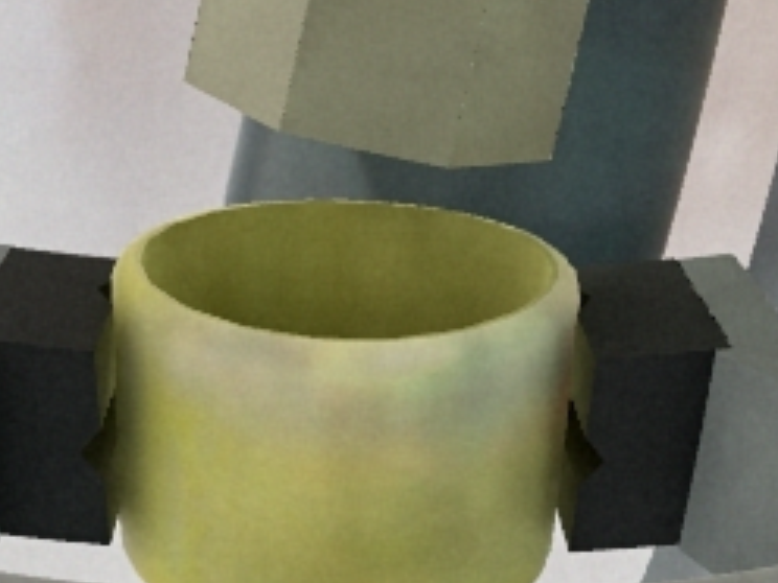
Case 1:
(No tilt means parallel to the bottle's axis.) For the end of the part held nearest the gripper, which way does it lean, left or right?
right
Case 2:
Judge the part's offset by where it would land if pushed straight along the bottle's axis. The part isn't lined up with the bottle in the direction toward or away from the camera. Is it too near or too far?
Too near
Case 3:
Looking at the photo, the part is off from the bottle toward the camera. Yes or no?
Yes
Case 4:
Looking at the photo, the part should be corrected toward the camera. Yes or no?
No
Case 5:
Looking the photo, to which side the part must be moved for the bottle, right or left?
Left
